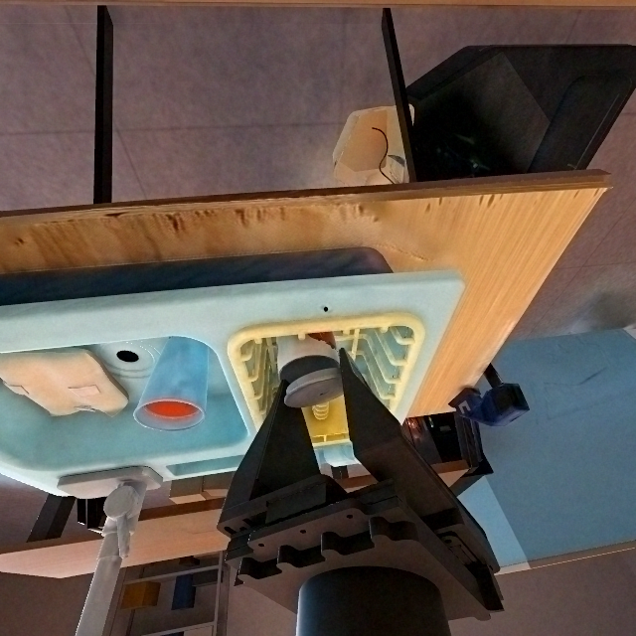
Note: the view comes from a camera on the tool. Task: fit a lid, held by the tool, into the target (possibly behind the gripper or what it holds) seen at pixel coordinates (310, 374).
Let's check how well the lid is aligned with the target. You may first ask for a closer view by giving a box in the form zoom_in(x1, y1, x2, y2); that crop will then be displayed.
zoom_in(240, 300, 380, 440)
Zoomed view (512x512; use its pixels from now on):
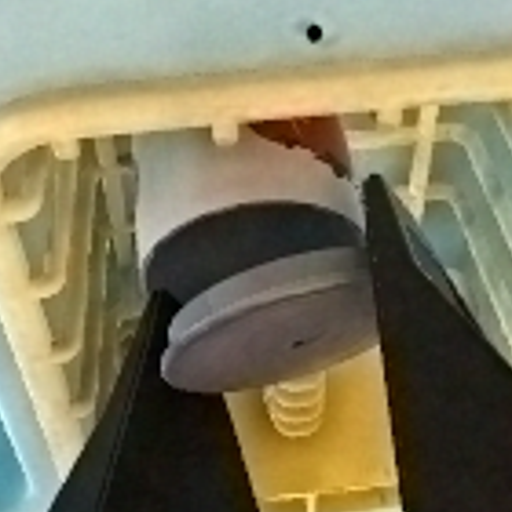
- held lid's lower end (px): (284, 302)
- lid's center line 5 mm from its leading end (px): (293, 329)
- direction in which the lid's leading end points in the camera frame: [-0.28, -0.81, 0.52]
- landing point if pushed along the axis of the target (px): (273, 235)
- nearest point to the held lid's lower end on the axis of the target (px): (266, 337)
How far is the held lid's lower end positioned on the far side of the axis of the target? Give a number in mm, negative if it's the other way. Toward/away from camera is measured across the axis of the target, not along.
-11
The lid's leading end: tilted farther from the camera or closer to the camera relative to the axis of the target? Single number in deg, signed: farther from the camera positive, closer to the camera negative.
-13
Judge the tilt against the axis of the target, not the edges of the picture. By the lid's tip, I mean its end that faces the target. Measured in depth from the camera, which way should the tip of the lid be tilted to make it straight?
Away from the camera
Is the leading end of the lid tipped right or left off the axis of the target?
left
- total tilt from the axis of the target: 15 deg
